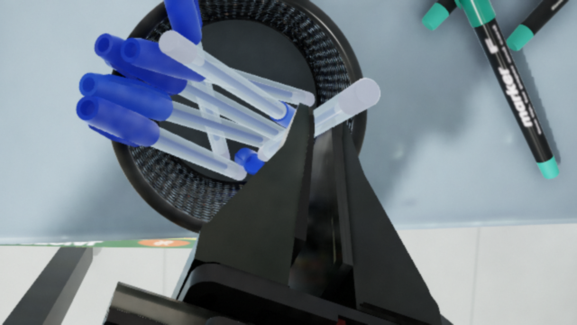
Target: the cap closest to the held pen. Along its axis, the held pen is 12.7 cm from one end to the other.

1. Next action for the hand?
Tilt the held pen's back end 6 deg left and 13 deg down in the image, pivoting on its leading end. Move the held pen 1.7 mm left and 2.7 mm down in the image. Then guide it straight in.

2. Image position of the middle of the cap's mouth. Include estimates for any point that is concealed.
(253, 164)

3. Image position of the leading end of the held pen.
(258, 158)

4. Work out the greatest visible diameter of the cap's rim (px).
17

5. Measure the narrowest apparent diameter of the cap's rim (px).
17

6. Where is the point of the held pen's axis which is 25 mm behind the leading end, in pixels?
(271, 149)

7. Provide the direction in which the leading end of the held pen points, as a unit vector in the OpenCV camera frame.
[-0.26, 0.13, 0.96]

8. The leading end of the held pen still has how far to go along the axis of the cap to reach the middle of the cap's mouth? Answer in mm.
Can't tell exactly when looking along the axis: about 0 to 13 mm. A side view would help.

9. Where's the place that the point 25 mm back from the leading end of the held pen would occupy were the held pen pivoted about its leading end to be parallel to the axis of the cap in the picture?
(265, 163)

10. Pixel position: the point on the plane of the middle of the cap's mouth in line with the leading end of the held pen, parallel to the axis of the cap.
(257, 157)
